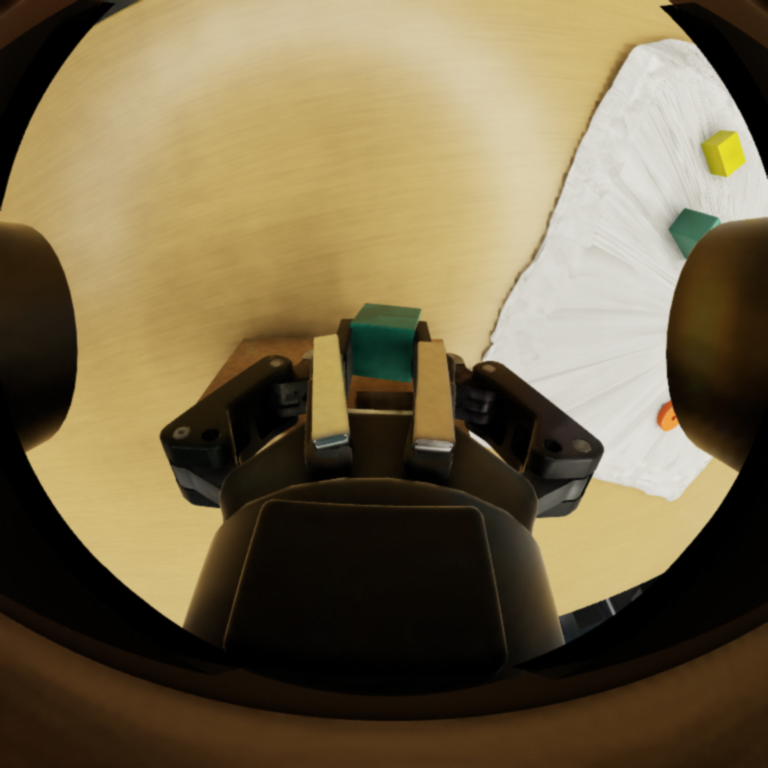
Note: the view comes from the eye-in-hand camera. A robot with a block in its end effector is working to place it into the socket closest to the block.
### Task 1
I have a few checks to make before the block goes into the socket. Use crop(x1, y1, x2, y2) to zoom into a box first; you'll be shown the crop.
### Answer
crop(280, 290, 430, 440)
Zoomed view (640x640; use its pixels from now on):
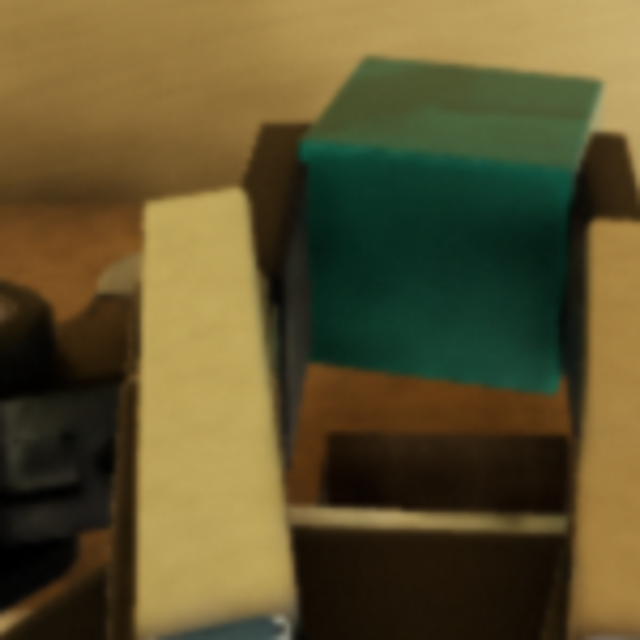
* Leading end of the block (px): (452, 322)
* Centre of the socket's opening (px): (446, 497)
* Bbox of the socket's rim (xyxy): [308, 431, 582, 571]
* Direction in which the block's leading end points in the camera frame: [-0.02, 0.84, 0.53]
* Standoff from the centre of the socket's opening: 16.4 mm
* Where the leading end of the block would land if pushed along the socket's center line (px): (451, 440)
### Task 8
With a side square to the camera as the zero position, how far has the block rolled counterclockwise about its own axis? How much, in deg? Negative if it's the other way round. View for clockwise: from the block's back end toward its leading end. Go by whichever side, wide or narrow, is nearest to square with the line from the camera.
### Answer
-11
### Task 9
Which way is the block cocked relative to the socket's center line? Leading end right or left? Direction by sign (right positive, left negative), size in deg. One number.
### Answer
-1
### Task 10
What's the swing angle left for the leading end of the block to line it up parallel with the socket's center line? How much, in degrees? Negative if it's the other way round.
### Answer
-1
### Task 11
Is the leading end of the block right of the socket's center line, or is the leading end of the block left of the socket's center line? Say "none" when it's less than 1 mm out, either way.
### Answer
none
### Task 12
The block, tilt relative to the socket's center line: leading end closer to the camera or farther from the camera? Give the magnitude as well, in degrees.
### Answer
Farther, 1°
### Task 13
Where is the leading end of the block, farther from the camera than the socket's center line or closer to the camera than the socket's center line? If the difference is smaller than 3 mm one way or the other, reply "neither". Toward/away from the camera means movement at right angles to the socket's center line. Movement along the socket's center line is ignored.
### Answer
Farther
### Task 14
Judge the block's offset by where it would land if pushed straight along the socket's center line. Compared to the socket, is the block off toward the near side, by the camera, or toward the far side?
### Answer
Toward the far side, 12.6 mm.
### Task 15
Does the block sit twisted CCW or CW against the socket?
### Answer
It sits twisted 12° CW.
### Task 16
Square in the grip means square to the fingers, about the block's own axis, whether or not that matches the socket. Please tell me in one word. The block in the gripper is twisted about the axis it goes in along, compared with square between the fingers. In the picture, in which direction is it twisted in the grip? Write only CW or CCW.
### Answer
CW
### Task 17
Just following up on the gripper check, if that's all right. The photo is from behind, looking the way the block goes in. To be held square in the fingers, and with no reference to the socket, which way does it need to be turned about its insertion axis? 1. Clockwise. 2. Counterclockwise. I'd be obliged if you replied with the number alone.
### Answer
2
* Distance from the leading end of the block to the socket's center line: 12.6 mm
